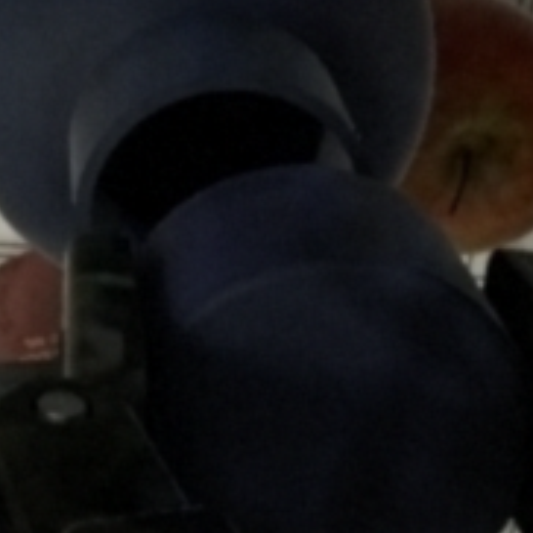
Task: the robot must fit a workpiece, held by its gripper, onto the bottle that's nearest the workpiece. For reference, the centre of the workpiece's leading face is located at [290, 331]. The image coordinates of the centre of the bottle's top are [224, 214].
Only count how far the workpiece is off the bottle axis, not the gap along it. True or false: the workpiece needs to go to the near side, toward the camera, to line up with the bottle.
True
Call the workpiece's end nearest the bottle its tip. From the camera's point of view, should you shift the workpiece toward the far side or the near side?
The near side
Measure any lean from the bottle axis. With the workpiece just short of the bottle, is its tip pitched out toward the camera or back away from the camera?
Back away from the camera
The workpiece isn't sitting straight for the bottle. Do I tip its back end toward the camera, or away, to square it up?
Away
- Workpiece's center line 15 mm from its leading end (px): [309, 393]
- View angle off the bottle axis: 28°
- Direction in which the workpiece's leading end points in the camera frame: [0.00, -0.36, 0.93]
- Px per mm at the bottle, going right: 8.4
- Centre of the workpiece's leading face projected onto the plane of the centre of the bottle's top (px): [276, 285]
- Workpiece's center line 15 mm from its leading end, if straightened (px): [311, 405]
